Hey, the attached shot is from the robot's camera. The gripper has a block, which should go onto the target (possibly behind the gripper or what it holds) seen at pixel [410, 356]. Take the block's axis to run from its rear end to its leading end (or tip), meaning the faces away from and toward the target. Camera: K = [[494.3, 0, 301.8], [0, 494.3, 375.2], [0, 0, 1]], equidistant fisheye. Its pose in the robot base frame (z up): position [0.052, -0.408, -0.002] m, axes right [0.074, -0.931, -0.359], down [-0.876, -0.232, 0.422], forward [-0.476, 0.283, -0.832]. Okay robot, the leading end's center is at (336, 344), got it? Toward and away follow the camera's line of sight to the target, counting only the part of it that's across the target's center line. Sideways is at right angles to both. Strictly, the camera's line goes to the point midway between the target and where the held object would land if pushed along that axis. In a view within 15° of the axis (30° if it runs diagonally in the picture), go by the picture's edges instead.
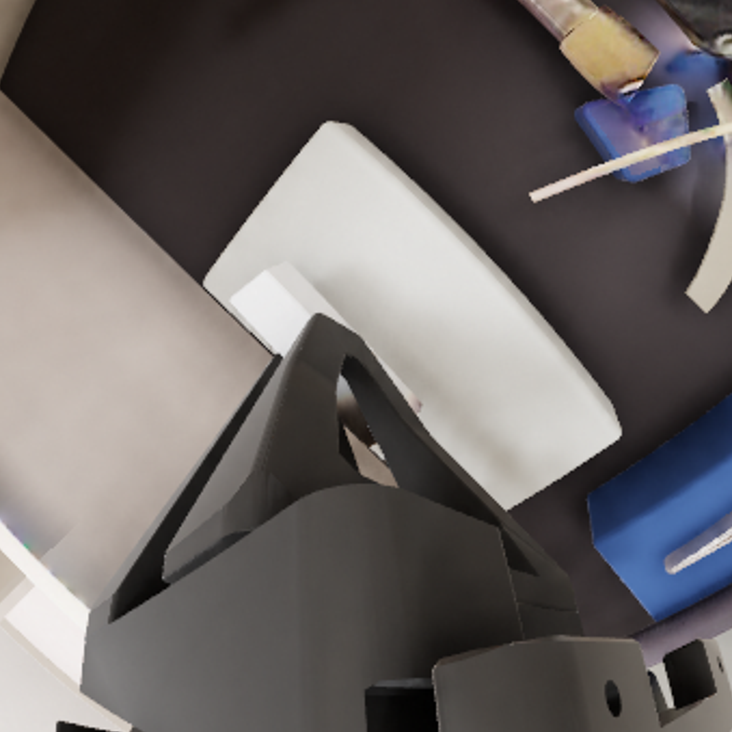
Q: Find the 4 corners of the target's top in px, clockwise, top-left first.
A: (326, 119), (624, 437), (461, 538), (199, 285)
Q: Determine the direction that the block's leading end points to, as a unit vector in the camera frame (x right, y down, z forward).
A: [0.41, -0.36, 0.84]
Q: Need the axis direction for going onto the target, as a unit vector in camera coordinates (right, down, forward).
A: [0.36, -0.42, 0.83]
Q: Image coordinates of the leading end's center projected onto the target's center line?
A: (398, 384)
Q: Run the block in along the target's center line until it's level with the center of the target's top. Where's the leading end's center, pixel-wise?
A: (355, 321)
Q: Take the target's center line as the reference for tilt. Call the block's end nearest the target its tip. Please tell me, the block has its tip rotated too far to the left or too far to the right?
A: Too far to the right.
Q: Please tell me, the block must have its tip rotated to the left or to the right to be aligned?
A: To the left.
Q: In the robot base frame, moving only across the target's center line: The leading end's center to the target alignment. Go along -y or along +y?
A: -y
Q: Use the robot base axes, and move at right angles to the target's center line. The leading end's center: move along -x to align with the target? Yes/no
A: yes
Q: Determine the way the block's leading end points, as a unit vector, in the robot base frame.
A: [-0.05, -0.06, -1.00]
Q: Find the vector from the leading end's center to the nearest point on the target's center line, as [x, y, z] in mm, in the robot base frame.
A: [-7.3, -18.1, 0.0]
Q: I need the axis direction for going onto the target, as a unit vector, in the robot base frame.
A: [0.00, 0.00, -1.00]
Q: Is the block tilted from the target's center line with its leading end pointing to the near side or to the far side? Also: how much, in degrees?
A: 2° to the far side
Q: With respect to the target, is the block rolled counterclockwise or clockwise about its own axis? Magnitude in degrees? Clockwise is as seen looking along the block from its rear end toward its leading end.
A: 0°
